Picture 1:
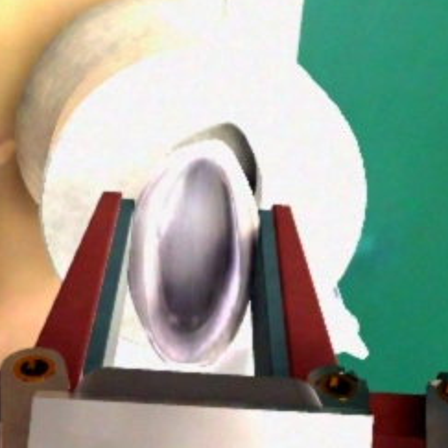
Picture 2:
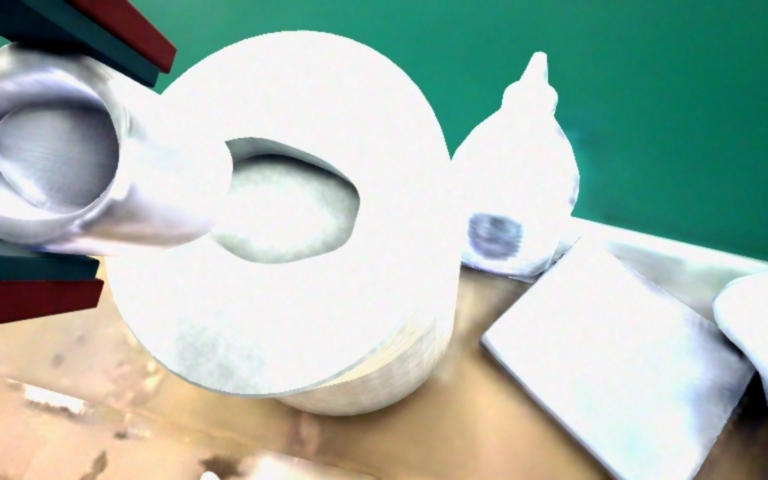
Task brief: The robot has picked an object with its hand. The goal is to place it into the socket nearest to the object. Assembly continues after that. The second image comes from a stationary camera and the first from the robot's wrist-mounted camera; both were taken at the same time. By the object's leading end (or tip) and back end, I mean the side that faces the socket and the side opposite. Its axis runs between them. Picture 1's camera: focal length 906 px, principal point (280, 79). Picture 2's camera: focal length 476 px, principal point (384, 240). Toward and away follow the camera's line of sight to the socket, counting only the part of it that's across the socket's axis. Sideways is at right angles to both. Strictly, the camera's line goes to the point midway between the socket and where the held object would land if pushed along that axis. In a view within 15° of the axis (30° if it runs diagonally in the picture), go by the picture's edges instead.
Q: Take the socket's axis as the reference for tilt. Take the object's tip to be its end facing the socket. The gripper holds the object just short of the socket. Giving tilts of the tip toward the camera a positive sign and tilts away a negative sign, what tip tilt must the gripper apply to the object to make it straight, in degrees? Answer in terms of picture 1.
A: +8°
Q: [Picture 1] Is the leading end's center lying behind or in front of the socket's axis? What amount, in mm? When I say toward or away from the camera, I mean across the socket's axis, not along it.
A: In front, 7.3 mm
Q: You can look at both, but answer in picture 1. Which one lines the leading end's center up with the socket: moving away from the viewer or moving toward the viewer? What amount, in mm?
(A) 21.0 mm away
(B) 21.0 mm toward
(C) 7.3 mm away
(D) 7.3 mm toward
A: C
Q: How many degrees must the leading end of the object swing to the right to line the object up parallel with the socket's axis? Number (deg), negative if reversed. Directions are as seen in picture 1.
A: -4
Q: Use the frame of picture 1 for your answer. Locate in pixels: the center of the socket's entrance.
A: (207, 207)
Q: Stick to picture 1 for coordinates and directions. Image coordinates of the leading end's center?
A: (193, 237)
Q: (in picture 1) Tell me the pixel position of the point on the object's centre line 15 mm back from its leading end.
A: (193, 257)
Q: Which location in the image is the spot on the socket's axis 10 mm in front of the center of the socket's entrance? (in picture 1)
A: (211, 221)
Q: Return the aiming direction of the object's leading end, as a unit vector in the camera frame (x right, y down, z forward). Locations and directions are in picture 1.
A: [-0.08, -0.11, 0.99]
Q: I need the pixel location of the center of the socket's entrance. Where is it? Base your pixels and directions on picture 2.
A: (261, 199)
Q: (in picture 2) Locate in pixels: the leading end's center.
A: (119, 171)
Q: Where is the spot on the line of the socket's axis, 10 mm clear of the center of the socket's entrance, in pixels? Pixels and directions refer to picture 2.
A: (238, 186)
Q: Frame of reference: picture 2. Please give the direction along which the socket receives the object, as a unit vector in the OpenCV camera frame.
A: [0.24, 0.21, 0.95]
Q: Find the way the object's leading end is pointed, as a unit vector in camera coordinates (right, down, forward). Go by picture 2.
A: [0.37, 0.14, 0.92]
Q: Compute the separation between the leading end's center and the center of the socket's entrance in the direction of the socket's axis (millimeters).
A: 34.5 mm
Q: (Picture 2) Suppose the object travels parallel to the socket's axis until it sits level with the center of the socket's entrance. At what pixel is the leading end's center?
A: (231, 221)
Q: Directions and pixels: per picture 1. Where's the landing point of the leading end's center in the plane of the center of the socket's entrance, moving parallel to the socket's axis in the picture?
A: (183, 187)
